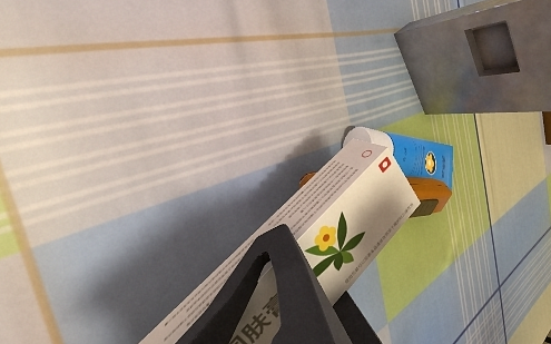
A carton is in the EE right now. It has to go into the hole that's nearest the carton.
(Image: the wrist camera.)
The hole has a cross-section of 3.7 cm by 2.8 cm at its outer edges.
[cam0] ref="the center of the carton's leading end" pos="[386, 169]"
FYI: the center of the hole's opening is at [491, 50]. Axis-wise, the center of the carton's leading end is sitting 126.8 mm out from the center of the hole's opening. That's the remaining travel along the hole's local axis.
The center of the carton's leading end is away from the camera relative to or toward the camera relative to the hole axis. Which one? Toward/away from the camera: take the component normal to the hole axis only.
Away
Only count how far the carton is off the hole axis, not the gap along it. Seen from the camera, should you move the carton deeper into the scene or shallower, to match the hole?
Shallower
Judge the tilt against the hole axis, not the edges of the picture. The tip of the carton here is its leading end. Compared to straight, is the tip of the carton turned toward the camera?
Yes
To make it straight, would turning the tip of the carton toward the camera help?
No
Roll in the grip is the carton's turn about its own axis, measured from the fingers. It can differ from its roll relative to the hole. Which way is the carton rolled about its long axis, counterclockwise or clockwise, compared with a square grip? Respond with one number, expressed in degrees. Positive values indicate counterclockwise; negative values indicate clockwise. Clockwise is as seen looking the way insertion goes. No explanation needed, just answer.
+1
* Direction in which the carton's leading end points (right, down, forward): [0.70, -0.61, 0.36]
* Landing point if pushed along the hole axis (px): [486, 56]
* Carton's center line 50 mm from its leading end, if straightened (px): [317, 245]
